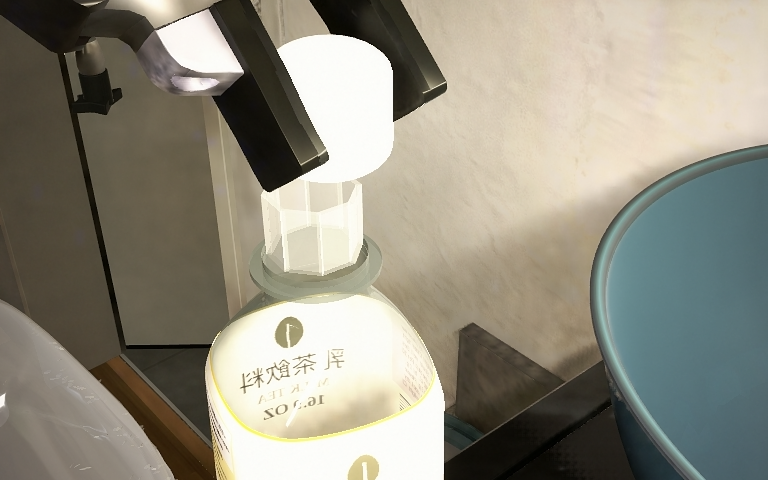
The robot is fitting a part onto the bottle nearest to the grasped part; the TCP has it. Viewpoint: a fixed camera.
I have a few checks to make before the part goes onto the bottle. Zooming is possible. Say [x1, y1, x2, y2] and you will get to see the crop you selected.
[180, 20, 410, 250]
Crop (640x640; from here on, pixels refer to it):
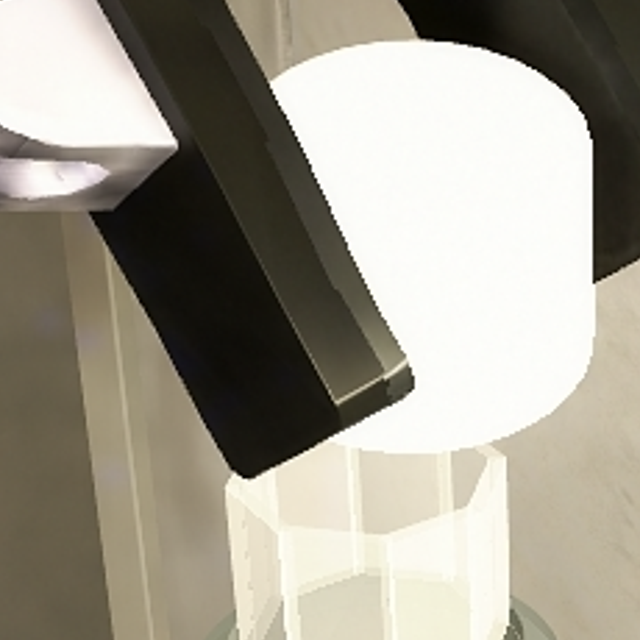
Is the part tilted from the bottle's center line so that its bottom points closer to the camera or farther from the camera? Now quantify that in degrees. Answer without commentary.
farther, 11.8°
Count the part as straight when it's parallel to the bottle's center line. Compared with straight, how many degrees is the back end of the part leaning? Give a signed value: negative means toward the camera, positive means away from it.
-11.8°
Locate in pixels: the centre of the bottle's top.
[365, 470]
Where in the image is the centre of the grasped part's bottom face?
[415, 336]
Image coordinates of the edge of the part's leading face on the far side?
[409, 229]
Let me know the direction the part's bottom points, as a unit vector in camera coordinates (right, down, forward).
[-0.02, 0.71, 0.71]
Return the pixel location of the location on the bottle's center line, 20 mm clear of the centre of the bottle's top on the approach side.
[354, 255]
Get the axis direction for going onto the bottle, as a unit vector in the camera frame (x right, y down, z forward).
[0.00, 0.84, 0.55]
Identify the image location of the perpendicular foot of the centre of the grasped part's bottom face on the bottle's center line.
[358, 335]
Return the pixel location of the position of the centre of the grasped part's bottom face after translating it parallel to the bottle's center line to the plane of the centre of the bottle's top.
[420, 472]
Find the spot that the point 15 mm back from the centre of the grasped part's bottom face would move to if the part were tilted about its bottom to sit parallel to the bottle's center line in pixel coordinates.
[409, 166]
